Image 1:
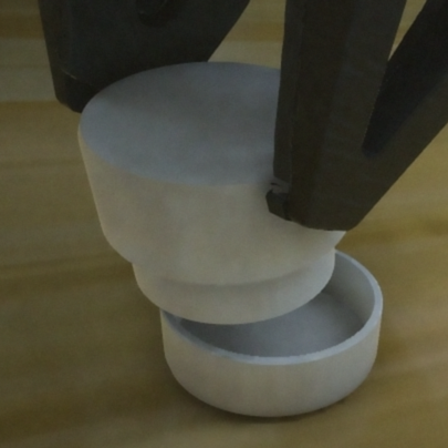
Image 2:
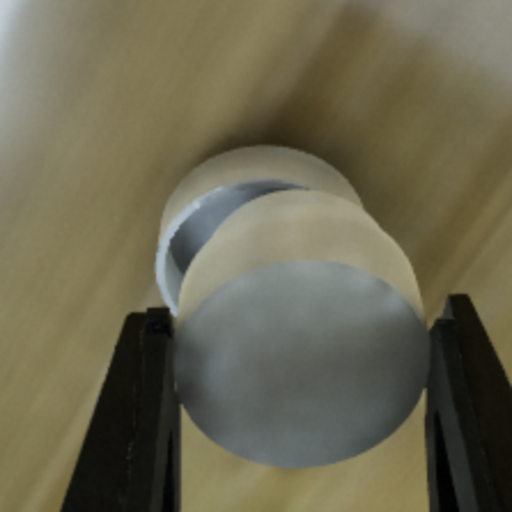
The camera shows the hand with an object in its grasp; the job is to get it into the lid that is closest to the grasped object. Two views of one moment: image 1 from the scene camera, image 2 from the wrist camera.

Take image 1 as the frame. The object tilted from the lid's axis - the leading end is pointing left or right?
Right

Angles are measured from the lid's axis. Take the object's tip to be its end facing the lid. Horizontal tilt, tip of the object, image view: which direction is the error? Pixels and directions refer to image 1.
Right

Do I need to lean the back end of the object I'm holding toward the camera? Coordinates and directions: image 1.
No.

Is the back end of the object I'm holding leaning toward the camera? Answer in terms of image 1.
Yes.

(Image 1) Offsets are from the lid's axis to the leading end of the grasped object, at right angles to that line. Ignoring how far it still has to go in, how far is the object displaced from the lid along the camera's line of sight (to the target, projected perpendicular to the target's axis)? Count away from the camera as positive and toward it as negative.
+2 mm

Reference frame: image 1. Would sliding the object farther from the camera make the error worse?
Yes
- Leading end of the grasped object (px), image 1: (237, 259)
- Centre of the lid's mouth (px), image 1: (275, 292)
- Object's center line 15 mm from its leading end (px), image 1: (227, 173)
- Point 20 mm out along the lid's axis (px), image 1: (277, 176)
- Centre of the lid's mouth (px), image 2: (265, 271)
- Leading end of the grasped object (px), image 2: (298, 275)
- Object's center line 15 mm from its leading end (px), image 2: (301, 331)
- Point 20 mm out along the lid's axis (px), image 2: (266, 358)
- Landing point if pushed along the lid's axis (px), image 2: (297, 255)
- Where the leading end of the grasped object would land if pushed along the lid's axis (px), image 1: (238, 286)
